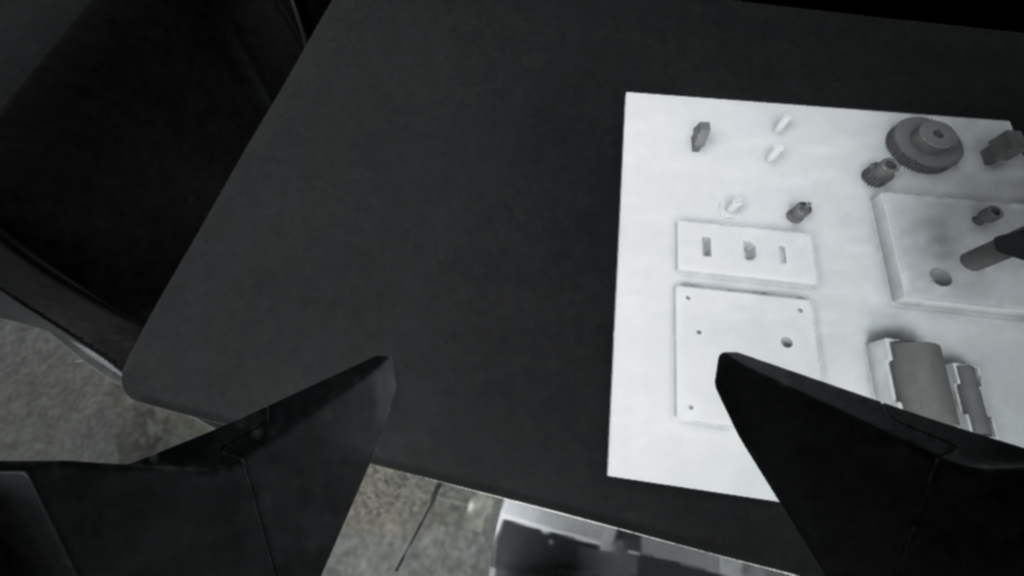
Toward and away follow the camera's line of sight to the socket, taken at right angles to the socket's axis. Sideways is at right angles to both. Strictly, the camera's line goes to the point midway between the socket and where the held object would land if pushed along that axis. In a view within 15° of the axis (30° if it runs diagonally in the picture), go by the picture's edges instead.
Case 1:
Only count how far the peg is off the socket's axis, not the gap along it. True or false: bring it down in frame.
True

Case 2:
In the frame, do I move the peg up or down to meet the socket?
down

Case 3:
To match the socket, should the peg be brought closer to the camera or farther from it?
Closer

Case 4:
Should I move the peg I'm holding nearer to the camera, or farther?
I should move it nearer.

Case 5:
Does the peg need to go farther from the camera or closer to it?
Closer to the camera, by 2 mm.
